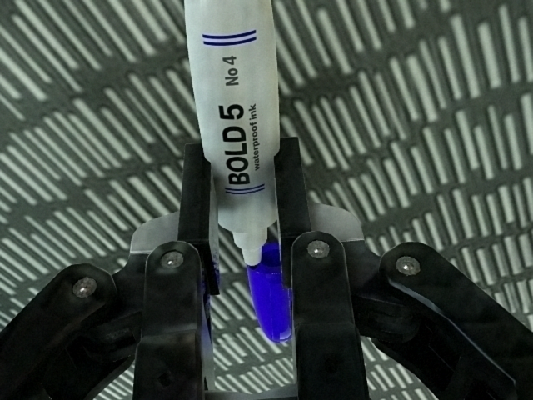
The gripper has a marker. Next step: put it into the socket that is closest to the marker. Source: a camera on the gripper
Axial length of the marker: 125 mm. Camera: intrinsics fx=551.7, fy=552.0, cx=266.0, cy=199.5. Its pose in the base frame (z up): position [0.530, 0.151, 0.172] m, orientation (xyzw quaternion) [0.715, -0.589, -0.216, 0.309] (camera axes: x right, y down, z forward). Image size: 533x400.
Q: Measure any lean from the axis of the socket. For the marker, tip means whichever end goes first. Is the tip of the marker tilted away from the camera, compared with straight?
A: Yes
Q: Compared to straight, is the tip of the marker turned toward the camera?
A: No
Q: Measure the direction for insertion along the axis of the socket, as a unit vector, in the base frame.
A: [-0.96, -0.27, 0.05]
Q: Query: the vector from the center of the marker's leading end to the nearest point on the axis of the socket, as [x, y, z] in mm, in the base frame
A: [1.9, -8.1, -8.6]
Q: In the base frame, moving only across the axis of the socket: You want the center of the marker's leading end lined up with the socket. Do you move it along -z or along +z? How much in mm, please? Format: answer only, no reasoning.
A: 8.6 mm -z
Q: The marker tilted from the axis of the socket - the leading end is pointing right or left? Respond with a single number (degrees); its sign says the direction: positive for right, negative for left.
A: -1
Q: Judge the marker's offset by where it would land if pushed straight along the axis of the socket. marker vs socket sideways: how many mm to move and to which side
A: 8.5 mm, right
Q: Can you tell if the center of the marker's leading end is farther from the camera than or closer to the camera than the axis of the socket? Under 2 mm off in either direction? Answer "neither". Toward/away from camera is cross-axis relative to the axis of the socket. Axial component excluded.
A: Closer
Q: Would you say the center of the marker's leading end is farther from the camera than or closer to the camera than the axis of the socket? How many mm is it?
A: 8.4 mm closer
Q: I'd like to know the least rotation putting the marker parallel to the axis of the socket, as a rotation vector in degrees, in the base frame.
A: [-4, 13, 1]
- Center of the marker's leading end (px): (253, 269)
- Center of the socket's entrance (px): (275, 258)
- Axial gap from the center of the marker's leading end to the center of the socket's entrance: 3.9 mm
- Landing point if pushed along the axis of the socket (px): (254, 276)
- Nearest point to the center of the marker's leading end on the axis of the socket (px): (274, 251)
